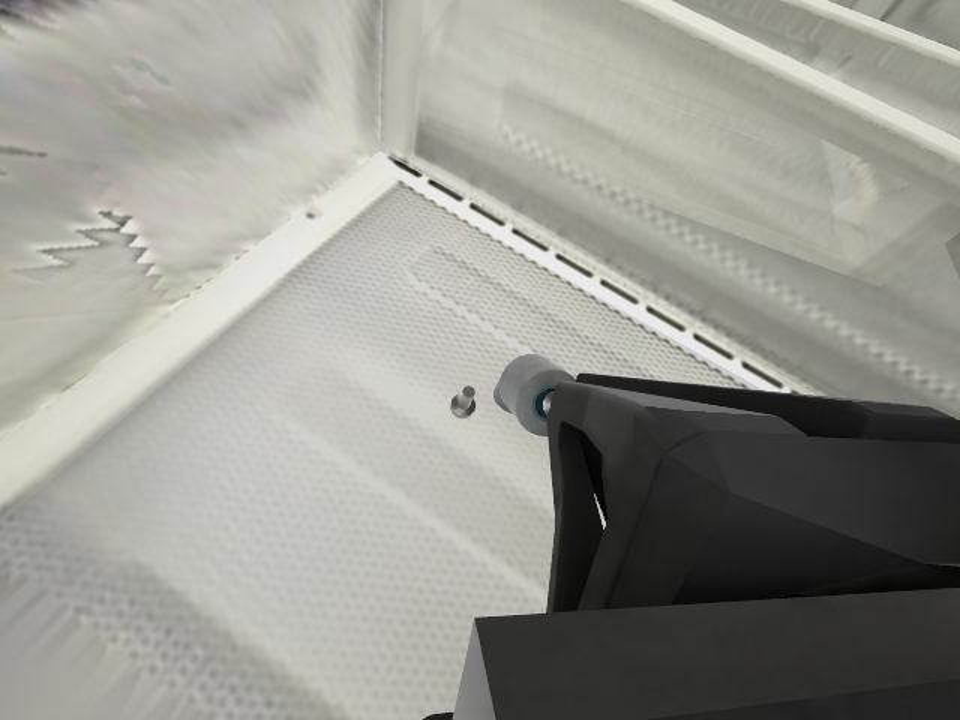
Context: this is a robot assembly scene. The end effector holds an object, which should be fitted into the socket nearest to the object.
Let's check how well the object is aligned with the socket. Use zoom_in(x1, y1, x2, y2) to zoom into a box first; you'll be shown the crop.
zoom_in(470, 330, 620, 480)
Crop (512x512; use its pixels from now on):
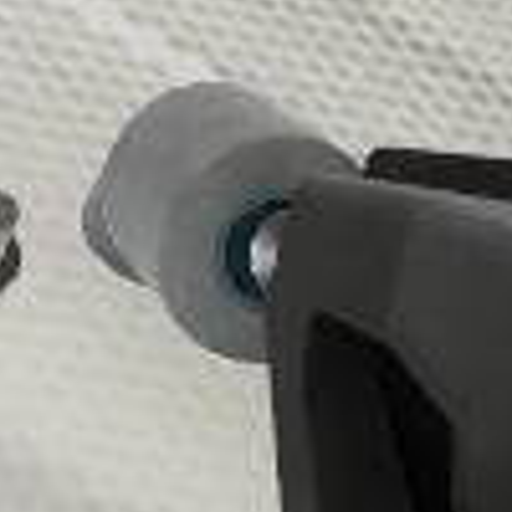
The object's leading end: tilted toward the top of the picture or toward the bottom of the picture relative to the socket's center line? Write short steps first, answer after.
Leading end at (286, 261)
10 mm back along its center line: (333, 247)
If it were straight, that would be at (328, 301)
The difference has a component of 49.0 px toward the top of the picture
At about 10.95 px/mm, that's 49.0 / 10.95 = 4.5 mm
Its tail end leans asin(4.5 / 10) = 27° that way, so its leading end points toward the bottom of the picture
Answer: Down
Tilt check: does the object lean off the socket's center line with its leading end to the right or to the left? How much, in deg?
Left, 4°
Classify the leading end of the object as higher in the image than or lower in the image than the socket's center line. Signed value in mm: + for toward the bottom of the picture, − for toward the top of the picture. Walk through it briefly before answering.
Leading end at (286, 261), socket at (275, 252)
Gap along the axis ≈ 2.3 mm
Pushed straight in, it lands at (277, 253)
Its miss has a component of 1.6 px toward the bottom of the picture
Scale that way ≈ 10.12 px/mm
Offset = 1.6 / 10.12 = 0.2 mm
Answer: 0.2
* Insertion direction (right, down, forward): [-0.21, -0.24, 0.95]
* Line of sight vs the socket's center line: 29°
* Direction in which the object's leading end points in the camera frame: [-0.25, 0.22, 0.94]
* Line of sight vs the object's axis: 25°
